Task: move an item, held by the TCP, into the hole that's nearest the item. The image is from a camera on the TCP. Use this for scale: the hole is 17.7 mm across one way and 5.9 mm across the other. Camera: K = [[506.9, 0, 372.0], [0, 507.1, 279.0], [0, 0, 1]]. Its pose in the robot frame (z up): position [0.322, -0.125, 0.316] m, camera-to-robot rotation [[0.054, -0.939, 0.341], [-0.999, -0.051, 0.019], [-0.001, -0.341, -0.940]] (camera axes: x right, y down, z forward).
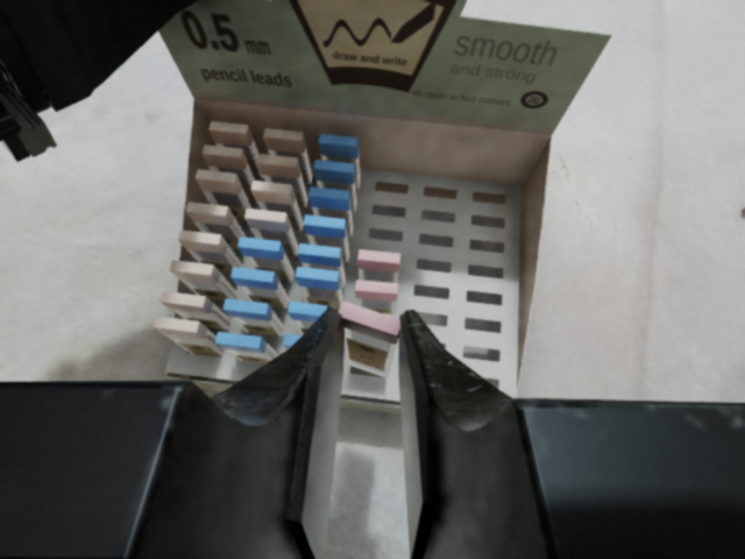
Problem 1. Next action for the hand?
Roll the item 12° anticlockwise, as seen from its top. Move the item 3.2 mm toward the top of the picture. Then push it straight in.
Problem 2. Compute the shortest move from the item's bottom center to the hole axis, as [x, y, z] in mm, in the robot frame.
[3.2, 0.3, 0.0]
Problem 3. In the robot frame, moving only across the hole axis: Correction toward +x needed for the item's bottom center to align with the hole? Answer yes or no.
yes
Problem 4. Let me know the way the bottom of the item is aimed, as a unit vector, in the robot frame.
[0.00, 0.01, -1.00]
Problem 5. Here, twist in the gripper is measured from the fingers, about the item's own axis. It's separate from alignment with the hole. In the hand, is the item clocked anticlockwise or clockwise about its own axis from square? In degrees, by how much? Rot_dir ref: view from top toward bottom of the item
18° clockwise
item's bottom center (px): (368, 365)
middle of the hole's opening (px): (369, 369)
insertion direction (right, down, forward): [0.00, 0.34, 0.94]
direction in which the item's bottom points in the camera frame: [-0.01, 0.34, 0.94]
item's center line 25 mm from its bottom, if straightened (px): (368, 353)
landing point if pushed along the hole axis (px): (369, 376)
